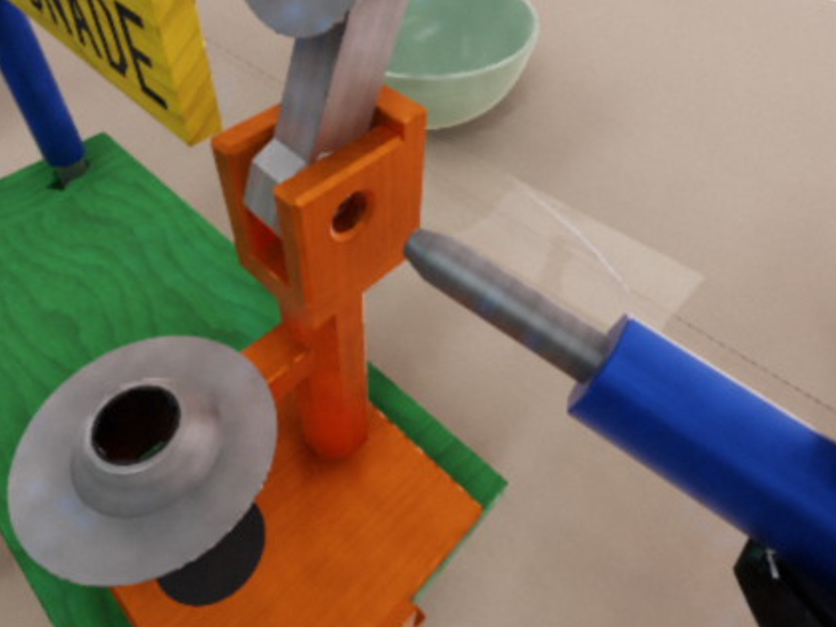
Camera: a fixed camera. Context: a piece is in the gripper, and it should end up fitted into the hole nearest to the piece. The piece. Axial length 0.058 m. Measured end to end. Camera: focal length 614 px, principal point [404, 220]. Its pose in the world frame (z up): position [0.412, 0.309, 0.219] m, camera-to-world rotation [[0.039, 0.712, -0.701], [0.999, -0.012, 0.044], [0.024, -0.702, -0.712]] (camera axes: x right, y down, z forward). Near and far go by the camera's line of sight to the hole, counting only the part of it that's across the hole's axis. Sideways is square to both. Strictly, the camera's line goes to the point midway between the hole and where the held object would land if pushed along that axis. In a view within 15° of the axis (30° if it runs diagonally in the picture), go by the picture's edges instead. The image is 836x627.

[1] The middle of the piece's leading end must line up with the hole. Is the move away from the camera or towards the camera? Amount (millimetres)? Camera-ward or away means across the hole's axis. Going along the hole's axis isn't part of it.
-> 5.9 mm away
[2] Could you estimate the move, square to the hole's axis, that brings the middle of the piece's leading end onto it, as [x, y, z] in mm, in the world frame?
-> [-1.4, 1.3, -5.8]
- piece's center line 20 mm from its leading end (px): [560, 337]
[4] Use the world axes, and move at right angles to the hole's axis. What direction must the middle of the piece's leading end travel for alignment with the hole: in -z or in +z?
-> -z
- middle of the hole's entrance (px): [353, 215]
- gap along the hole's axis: 11.9 mm
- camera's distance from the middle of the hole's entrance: 8.3 cm
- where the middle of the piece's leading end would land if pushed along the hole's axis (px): [340, 190]
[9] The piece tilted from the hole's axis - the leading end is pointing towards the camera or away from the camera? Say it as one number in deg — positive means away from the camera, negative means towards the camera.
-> -14
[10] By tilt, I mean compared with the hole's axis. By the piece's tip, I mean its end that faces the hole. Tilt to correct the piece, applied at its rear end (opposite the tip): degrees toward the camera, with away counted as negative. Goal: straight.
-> 14°
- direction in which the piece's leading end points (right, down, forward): [-0.82, -0.52, 0.23]
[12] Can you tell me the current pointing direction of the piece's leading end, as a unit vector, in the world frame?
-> [-0.57, -0.80, 0.18]
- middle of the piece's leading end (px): [409, 240]
